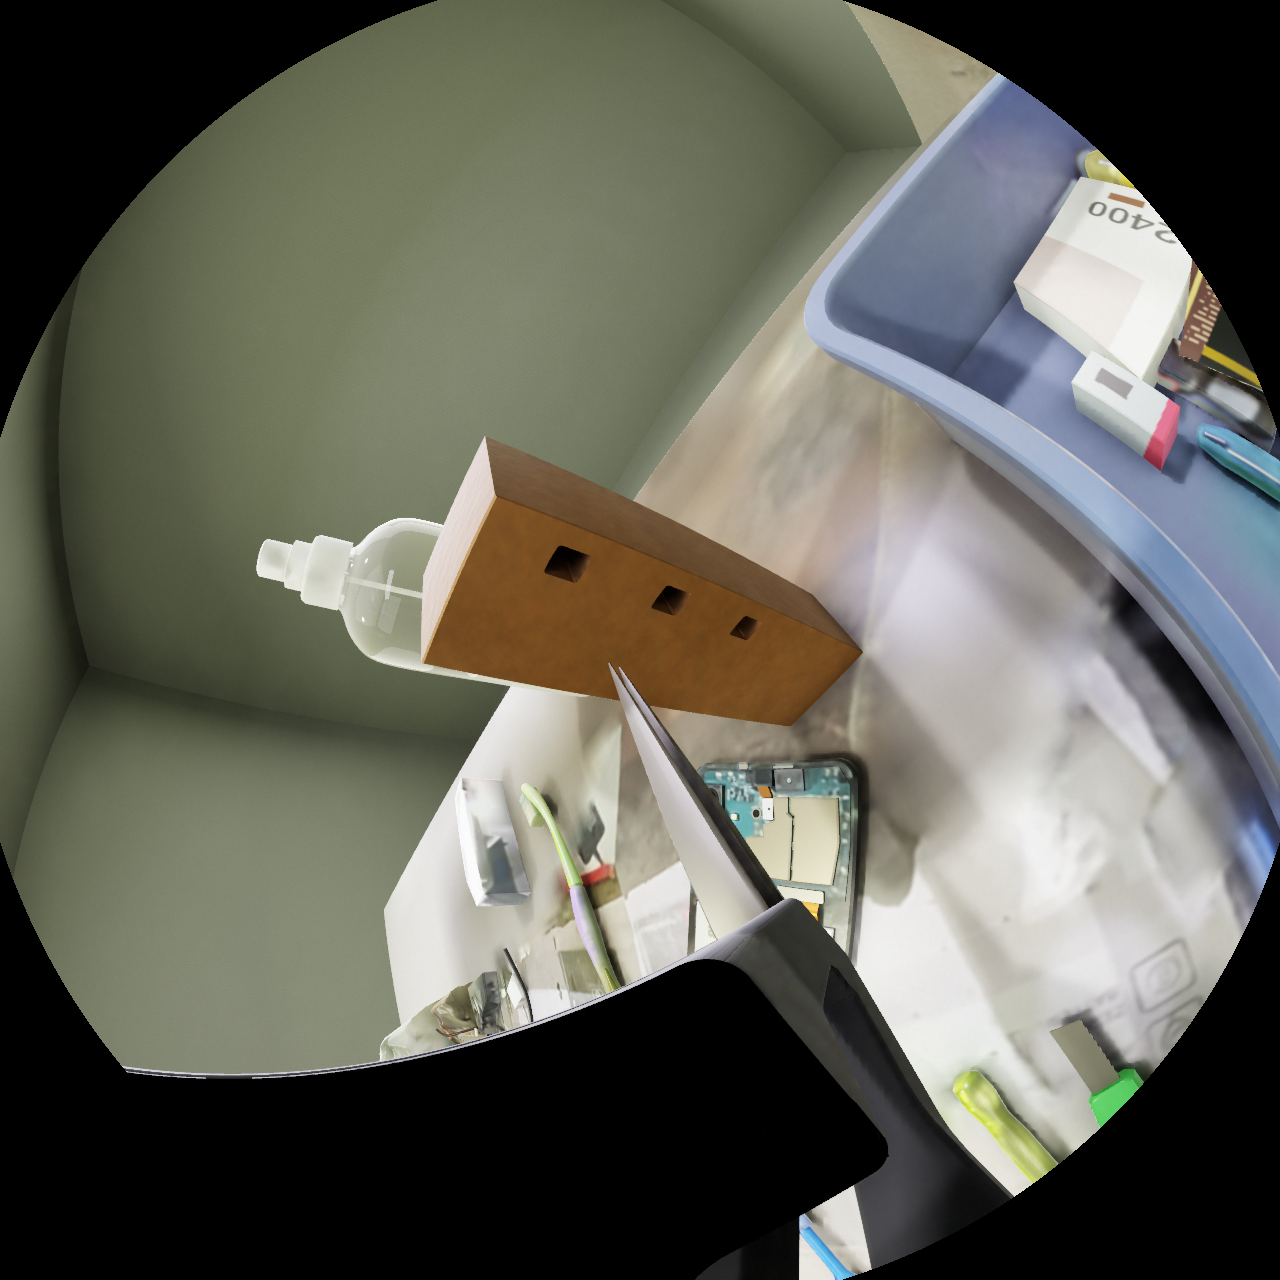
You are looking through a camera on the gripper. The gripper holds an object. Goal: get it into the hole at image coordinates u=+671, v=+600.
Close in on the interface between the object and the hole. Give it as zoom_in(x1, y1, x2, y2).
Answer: zoom_in(470, 510, 730, 770)
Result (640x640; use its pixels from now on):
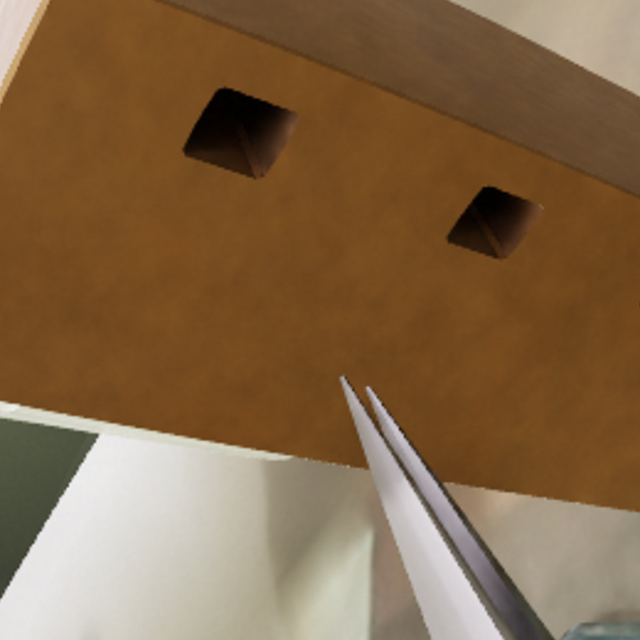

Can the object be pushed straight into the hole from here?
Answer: Not yet. Tilt the object's rear end 3 degrees to the left, pivoting on its leading end. Twist it 10 degrees anticlockwise, as seen from its rear end. Move the object 16.4 mm to the right and 4.0 mm nearer to the camera. Then slide it straight in.

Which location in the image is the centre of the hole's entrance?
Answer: (495, 223)

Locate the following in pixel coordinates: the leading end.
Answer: (355, 382)

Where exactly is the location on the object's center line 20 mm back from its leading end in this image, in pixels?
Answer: (451, 566)

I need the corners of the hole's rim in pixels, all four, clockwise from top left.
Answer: (484, 183), (547, 207), (505, 261), (442, 240)

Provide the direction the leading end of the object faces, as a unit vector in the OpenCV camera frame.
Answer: [-0.38, -0.63, 0.68]

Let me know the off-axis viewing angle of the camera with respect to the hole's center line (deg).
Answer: 46 degrees

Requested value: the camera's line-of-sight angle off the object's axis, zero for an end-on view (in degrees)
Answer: 48 degrees

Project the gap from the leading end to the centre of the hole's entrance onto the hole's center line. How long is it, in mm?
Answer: 5.0 mm

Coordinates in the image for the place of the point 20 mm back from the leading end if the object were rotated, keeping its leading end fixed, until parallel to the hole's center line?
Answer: (438, 575)

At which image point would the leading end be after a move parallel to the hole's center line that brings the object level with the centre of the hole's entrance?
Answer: (338, 341)

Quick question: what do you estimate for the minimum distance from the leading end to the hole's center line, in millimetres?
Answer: 16.9 mm
